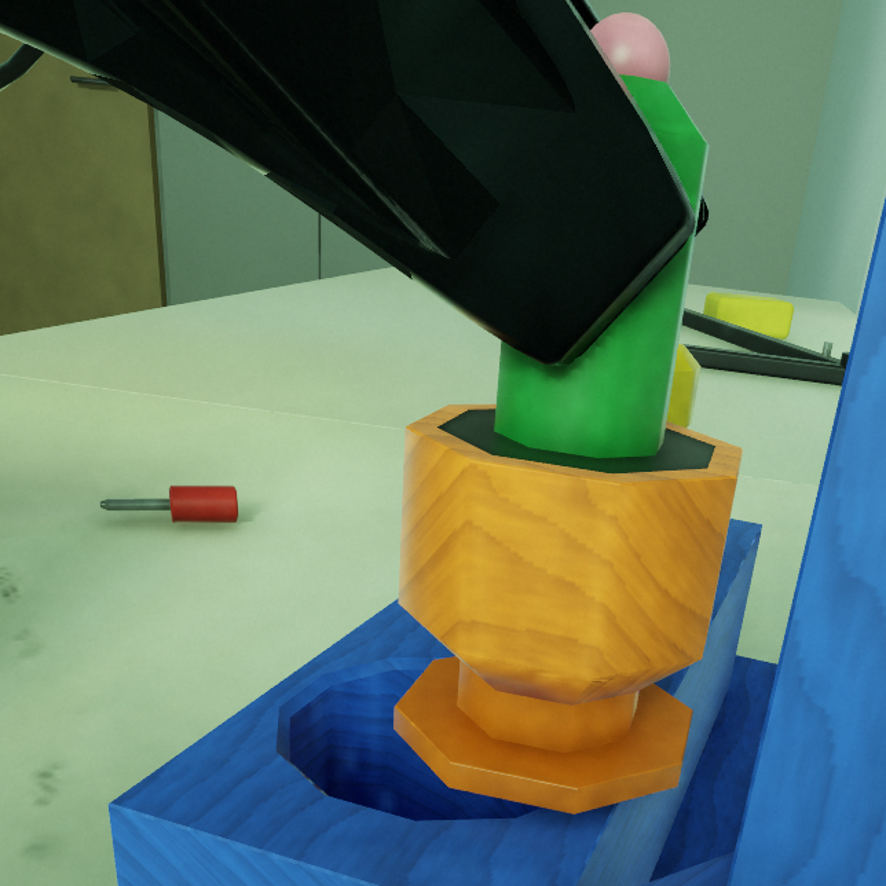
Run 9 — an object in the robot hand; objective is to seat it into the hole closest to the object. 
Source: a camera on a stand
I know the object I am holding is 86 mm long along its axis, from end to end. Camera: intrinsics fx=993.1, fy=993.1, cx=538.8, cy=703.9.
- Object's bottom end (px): [545, 731]
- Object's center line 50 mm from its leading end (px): [587, 370]
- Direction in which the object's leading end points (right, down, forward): [-0.10, 0.89, 0.45]
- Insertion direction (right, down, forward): [-0.10, 0.88, 0.46]
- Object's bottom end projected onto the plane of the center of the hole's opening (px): [544, 738]
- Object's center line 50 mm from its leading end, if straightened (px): [586, 370]

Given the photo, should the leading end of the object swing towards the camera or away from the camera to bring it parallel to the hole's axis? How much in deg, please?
Away, 1°

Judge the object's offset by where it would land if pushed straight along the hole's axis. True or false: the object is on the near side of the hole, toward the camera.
True

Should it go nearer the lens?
No

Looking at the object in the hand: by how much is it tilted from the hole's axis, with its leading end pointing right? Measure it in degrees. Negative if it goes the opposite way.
0
